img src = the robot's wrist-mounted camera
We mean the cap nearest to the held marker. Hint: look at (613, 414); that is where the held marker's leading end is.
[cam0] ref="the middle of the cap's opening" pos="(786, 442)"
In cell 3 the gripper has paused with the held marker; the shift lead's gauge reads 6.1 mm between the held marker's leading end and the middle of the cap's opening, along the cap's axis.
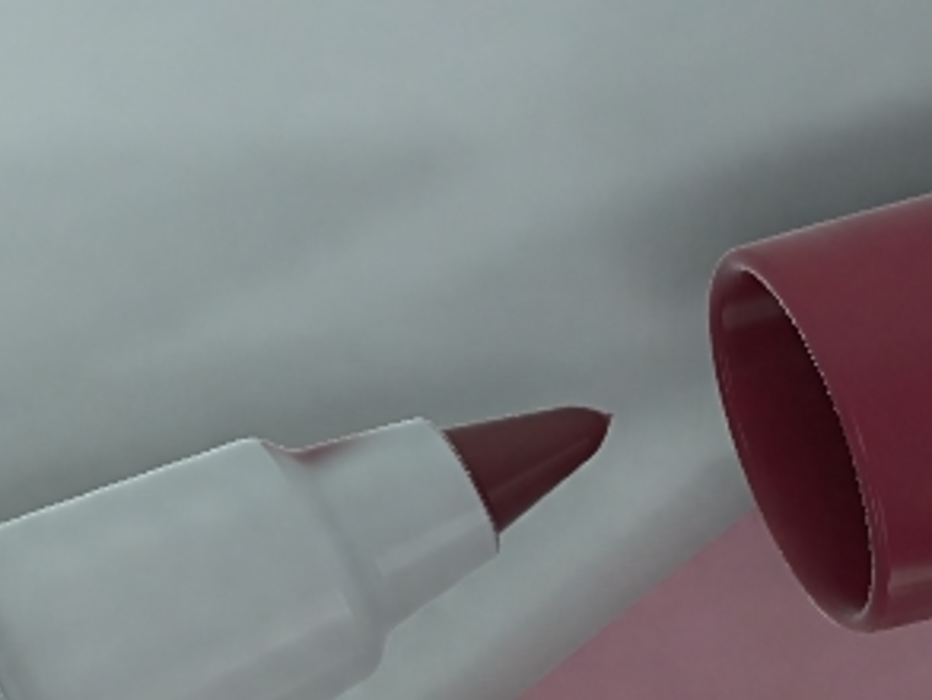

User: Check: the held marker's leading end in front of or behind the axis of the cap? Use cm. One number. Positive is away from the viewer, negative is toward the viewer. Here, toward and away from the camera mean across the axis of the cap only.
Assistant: -0.31
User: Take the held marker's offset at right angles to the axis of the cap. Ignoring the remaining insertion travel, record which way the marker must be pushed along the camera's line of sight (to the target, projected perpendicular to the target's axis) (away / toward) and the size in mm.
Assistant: Away, 3.1 mm
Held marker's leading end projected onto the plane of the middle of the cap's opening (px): (786, 366)
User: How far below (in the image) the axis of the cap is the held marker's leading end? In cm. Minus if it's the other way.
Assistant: -0.28
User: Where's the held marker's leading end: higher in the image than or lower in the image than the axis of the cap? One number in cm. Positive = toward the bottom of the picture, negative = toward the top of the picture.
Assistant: -0.28
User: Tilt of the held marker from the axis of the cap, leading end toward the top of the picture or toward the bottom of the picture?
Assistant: Up
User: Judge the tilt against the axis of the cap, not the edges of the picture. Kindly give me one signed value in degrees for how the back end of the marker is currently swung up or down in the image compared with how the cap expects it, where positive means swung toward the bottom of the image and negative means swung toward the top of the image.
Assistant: +10°
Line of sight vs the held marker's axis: 77 degrees
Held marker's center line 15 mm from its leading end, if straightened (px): (216, 523)
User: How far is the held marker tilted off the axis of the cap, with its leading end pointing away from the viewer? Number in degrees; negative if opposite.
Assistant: 2
